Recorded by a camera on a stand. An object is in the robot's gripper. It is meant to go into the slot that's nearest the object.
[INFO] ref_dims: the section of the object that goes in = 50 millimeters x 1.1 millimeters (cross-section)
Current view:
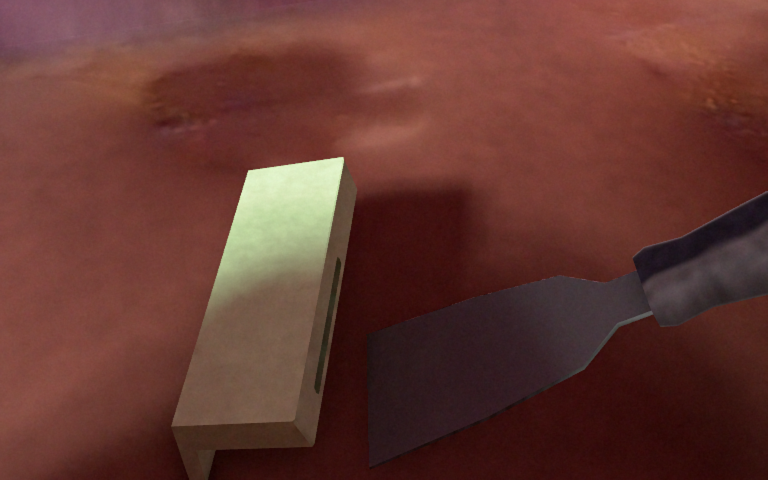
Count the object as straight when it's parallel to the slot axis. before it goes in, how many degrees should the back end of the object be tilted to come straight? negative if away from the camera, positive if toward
-9.0°

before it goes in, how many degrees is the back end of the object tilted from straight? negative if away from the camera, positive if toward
+9.0°

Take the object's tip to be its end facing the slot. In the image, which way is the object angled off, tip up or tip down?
Tip down

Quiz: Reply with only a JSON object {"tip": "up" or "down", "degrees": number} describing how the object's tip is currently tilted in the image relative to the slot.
{"tip": "down", "degrees": 16.2}

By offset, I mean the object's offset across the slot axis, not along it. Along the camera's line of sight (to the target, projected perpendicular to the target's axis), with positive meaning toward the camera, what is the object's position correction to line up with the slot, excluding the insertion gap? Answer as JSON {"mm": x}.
{"mm": -5.4}

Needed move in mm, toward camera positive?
-5.4 mm

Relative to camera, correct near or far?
Far

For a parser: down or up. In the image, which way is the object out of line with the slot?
down

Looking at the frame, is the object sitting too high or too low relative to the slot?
Too low
